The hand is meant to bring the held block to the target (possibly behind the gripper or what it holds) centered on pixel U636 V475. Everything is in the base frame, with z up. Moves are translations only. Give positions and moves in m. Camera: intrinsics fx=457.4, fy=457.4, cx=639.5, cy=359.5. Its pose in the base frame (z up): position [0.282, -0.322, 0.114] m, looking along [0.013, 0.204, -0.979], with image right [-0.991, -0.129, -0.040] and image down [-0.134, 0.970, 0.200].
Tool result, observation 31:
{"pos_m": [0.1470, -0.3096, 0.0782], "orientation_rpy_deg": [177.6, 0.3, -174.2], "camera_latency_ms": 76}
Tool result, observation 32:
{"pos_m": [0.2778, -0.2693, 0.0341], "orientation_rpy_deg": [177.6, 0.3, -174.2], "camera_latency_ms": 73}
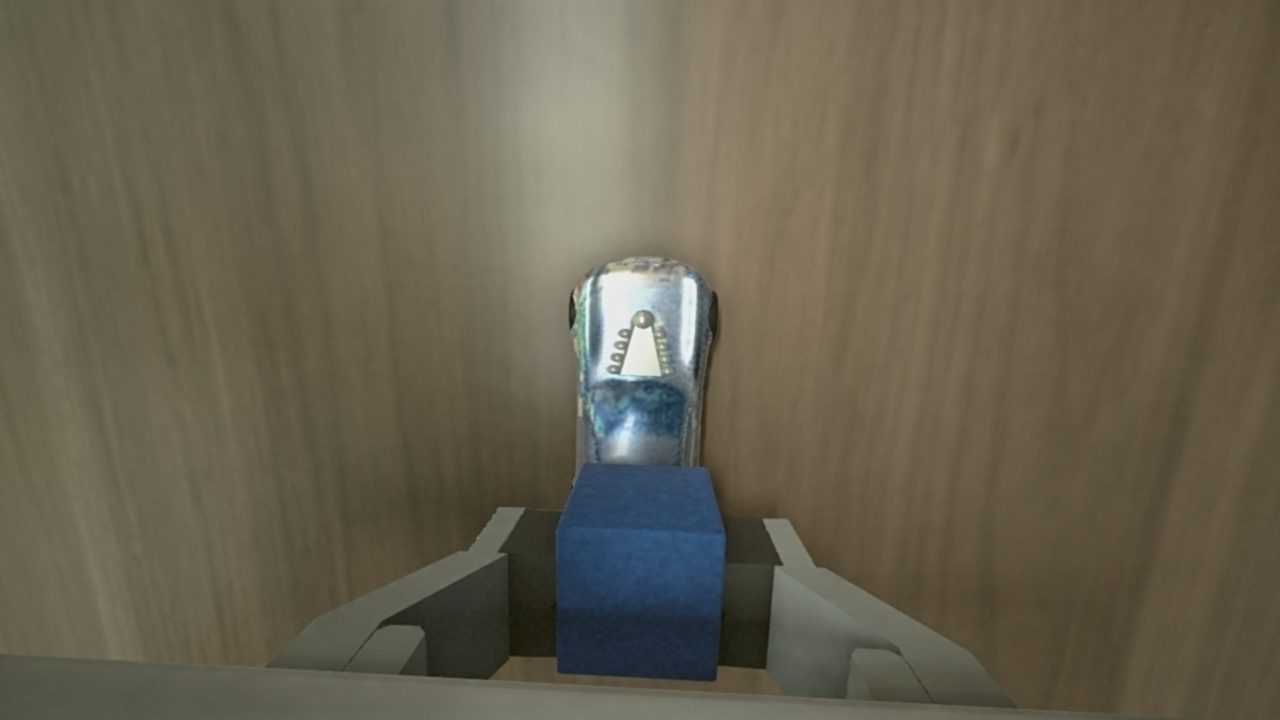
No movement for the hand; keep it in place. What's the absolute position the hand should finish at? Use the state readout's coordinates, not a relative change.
[0.2778, -0.2693, 0.0341]

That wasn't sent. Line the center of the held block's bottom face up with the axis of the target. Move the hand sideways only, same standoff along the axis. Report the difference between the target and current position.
[0.0026, -0.0059, 0.0000]
